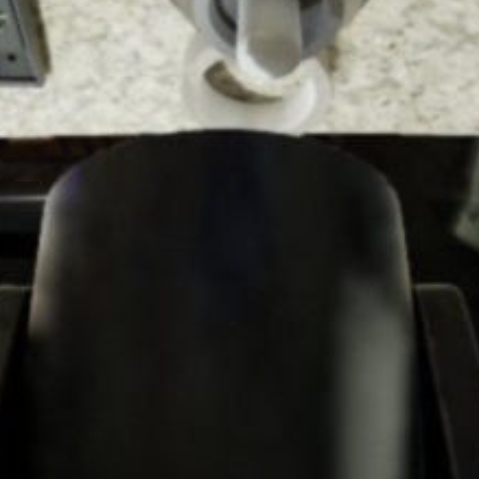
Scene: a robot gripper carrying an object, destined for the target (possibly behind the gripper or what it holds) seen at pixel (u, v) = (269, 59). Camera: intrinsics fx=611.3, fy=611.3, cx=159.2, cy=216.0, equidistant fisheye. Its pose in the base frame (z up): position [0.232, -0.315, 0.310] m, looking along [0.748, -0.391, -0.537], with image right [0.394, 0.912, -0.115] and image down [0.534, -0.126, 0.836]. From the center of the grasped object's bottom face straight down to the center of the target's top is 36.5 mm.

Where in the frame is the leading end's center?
(222, 230)

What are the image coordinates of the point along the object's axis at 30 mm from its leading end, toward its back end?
(220, 440)

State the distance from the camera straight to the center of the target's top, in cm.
11.2 cm

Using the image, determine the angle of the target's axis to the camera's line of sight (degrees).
42 degrees

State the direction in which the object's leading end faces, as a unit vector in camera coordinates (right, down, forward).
[0.04, -0.89, 0.46]

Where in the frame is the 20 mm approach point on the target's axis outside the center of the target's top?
(269, 143)

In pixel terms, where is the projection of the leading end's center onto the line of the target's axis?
(268, 231)

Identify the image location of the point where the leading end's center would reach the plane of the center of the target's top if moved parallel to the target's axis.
(232, 59)

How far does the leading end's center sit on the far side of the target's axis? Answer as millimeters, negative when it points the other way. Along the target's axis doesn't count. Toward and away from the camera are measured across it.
0.4

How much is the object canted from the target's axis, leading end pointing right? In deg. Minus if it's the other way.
-4

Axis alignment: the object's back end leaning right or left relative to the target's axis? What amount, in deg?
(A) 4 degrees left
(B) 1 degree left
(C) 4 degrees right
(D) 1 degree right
C

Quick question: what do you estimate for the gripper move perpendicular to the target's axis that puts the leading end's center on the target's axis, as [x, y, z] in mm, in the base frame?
[1.7, 6.5, 0.0]

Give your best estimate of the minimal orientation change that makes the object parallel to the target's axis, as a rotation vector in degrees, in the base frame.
[2, -7, 0]

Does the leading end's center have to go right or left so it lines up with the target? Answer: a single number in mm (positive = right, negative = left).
6.7

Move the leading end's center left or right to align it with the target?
right

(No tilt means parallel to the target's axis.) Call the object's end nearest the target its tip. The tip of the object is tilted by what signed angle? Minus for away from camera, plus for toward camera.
+6°

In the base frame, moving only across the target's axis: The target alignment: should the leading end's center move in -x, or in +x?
+x
